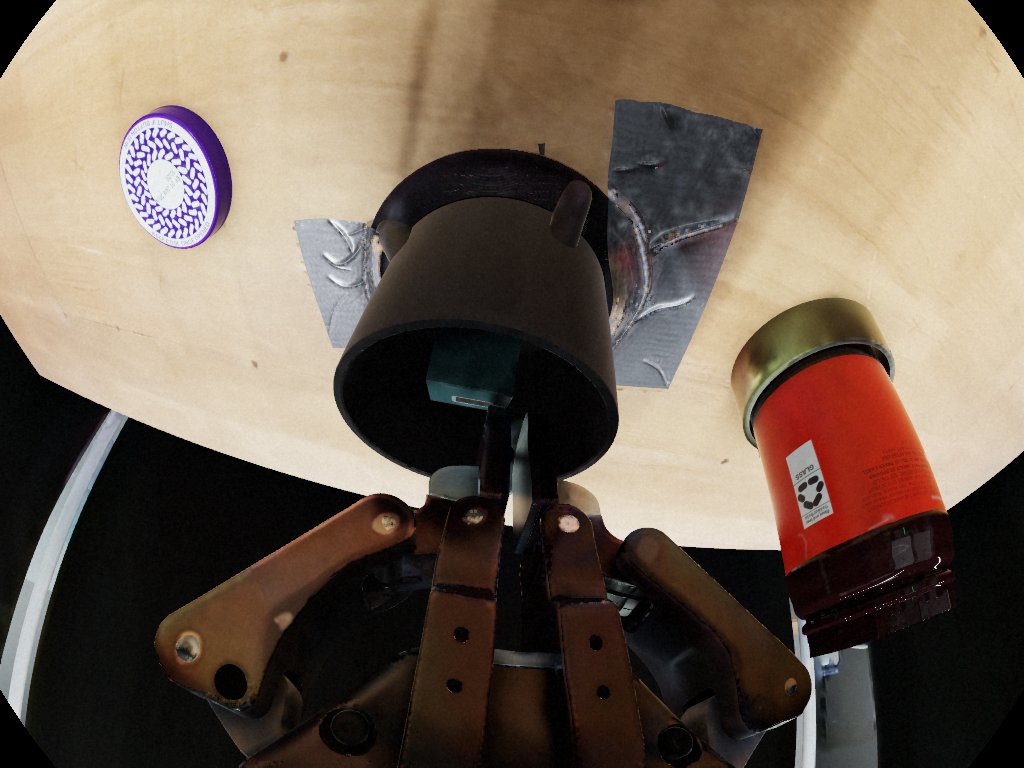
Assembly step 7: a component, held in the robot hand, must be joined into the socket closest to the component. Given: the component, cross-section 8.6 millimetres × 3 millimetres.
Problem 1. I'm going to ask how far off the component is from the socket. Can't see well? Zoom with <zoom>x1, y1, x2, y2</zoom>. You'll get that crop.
<zoom>420, 320, 620, 520</zoom>
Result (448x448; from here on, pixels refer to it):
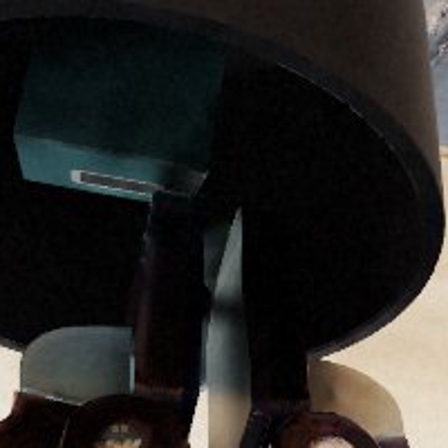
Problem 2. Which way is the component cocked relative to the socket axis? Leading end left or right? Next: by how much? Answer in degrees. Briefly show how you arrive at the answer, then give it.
Leading end at [209, 209]
10 mm back along its center line: [199, 275]
If it were straight, that would be at [199, 275]
The difference has a component of 0.7 px right
At about 6.86 px/mm, that's 0.7 / 6.86 = 0.1 mm
Its tail end leans asin(0.1 / 10) = 1° that way, so its leading end points left
So: left, 1°
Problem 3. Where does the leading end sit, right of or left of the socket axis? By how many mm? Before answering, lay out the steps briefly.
Leading end at [209, 209], socket at [117, 183]
Gap along the axis ≈ 1.4 mm
Pushed straight in, it lands at [210, 200]
Its miss has a component of 94.3 px right
Scale that way ≈ 6.75 px/mm
Offset = 94.3 / 6.75 = 14.0 mm
So: right, 14.0 mm
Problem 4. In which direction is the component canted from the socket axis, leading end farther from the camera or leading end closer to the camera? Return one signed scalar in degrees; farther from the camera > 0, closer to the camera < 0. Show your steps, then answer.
Leading end at [209, 209]
10 mm back along its center line: [199, 275]
If it were straight, that would be at [199, 275]
The difference has a component of 0.1 px closer to the camera
At about 1.25 px/mm, that's 0.1 / 1.25 = 0.1 mm
Its tail end leans asin(0.1 / 10) = 1° that way, so its leading end points farther from the camera
So: +1
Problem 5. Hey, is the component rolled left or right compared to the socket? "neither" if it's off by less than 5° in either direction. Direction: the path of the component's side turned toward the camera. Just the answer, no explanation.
left
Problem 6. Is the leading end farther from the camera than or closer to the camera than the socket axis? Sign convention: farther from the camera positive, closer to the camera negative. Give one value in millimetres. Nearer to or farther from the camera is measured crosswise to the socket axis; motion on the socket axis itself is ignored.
+0.7
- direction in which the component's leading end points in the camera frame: [0.13, -0.94, 0.32]
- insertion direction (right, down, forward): [0.14, -0.94, 0.31]
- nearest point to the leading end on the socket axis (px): [115, 193]
